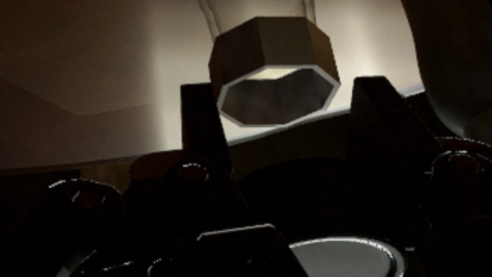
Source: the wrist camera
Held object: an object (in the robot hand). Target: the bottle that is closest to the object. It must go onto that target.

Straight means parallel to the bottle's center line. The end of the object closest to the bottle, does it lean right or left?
It leans left.
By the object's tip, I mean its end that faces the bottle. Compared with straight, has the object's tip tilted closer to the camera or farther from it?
Farther from the camera.
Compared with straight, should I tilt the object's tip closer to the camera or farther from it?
Closer to the camera.
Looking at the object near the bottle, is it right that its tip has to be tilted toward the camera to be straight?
Yes
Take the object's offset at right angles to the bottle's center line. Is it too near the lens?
Yes
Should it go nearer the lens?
No
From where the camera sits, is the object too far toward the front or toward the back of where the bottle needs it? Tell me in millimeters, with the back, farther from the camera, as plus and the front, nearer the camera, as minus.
-7 mm
